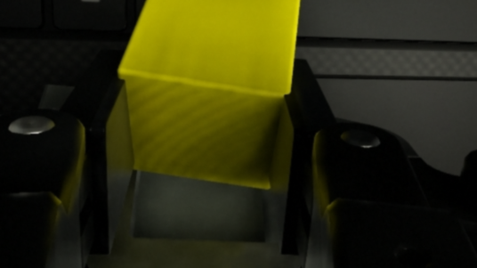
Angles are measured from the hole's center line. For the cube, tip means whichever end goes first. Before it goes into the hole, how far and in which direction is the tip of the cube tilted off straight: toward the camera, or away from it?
5° away from the camera
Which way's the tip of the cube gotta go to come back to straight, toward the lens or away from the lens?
Toward
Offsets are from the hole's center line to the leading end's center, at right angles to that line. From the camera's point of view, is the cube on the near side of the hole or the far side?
The far side.
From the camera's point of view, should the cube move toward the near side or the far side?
Toward the near side.
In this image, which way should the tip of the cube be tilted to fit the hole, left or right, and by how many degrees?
Left, 4 degrees
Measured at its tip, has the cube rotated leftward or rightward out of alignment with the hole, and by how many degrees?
Rightward, 4°
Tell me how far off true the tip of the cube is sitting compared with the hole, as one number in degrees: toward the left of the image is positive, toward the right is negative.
-4°
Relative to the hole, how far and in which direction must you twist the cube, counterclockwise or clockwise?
Twist it 9° counterclockwise.
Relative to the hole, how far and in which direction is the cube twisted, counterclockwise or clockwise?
It's twisted 9° clockwise.
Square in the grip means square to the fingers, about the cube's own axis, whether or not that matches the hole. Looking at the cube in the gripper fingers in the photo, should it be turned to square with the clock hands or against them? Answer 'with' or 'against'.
against
